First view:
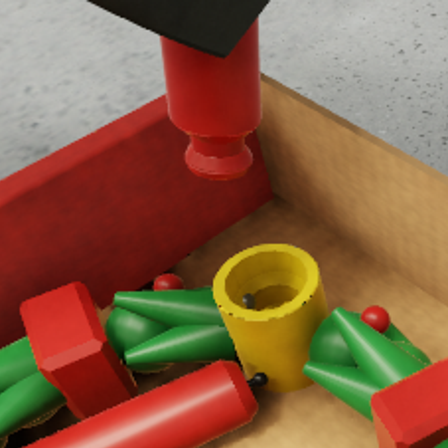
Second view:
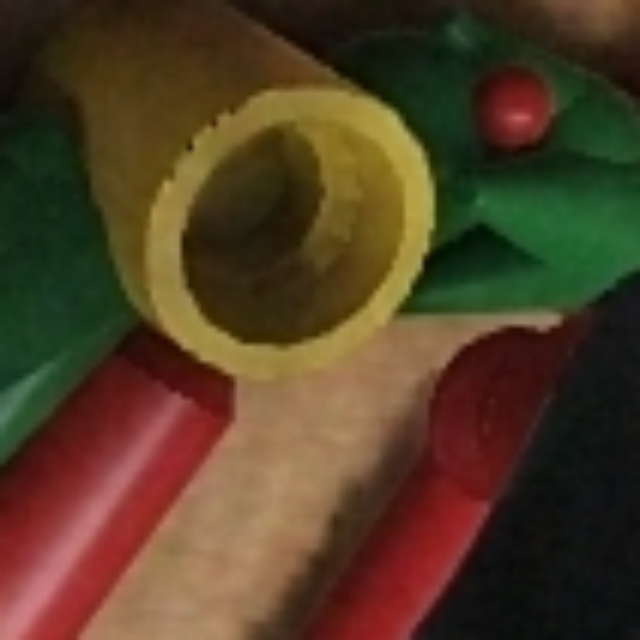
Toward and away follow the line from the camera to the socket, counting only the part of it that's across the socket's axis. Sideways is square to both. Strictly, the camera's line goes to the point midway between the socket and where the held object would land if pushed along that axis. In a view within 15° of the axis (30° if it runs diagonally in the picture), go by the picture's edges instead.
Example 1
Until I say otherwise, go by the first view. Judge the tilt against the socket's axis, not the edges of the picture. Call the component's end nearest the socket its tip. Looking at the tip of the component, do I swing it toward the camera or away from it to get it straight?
Away

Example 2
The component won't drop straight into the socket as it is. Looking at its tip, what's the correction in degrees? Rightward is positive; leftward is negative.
+13°

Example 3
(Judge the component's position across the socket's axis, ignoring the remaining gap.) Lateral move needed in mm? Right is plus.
1.7 mm
